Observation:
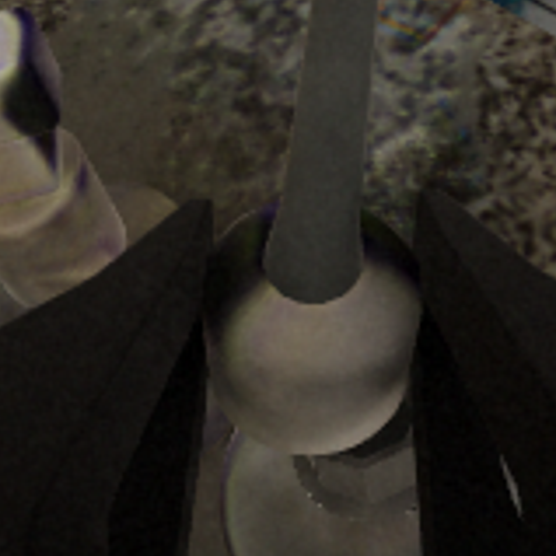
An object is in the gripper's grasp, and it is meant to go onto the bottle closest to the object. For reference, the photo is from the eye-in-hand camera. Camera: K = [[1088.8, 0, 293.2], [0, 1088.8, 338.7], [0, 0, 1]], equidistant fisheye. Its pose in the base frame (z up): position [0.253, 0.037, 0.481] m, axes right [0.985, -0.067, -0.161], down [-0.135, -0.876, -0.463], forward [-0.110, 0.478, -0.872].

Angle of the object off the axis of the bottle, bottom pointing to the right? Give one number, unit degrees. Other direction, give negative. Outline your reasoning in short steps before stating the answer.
Bottom at x=308, y=363
50 mm back along its center line: x=322, y=92
If it were straight, that would be at x=221, y=107
The difference has a component of 100.3 px to the right
At about 11.54 px/mm, that's 100.3 / 11.54 = 8.7 mm
Its upper end leans asin(8.7 / 50) = 10° that way, so its bottom points to the left
Answer: -10

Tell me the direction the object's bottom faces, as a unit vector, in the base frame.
[-0.17, -0.01, -0.98]

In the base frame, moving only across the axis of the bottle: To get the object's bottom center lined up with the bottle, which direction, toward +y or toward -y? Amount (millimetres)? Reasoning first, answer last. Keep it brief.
Move to the right ≈ 5.0 mm, along [0.98, 0.18, 0.00]
Move away from the viewer ≈ 0.9 mm, along [-0.18, 0.98, 0.00]
y: 5.0 × 0.18 + 0.9 × 0.98 = 1.8 mm
Answer: 1.8 mm +y

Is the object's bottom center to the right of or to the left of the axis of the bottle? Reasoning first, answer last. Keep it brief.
Bottom at x=308, y=363, bottle at x=359, y=401
Gap along the axis ≈ 16.9 mm
Pushed straight on, it lands at x=326, y=417
Its miss has a component of 35.8 px to the left
Scale that way ≈ 7.18 px/mm
Offset = 35.8 / 7.18 = 5.0 mm
Answer: left

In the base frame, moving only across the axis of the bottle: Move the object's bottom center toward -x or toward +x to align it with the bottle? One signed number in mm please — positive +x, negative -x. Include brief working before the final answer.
Move to the right ≈ 5.0 mm, along [0.98, 0.18, 0.00]
Move away from the viewer ≈ 0.9 mm, along [-0.18, 0.98, 0.00]
x: 5.0 × 0.98 + 0.9 × -0.18 = 4.7 mm
Answer: 4.7

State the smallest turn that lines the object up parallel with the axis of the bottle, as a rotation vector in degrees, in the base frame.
[1, -10, 0]

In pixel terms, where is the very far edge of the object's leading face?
x=284, y=281
